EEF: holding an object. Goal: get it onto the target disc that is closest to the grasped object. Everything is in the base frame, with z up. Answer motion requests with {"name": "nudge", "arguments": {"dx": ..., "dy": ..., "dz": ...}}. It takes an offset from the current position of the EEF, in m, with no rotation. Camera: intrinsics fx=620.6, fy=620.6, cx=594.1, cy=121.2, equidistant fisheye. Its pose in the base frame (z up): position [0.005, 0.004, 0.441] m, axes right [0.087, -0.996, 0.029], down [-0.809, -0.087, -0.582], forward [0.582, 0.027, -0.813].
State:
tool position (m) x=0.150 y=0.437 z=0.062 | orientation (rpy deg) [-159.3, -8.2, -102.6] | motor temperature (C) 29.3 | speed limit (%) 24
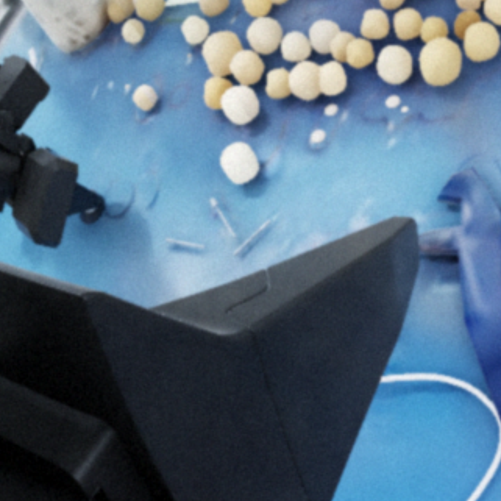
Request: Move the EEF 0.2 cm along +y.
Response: {"name": "nudge", "arguments": {"dx": 0.000, "dy": 0.002, "dz": 0.000}}
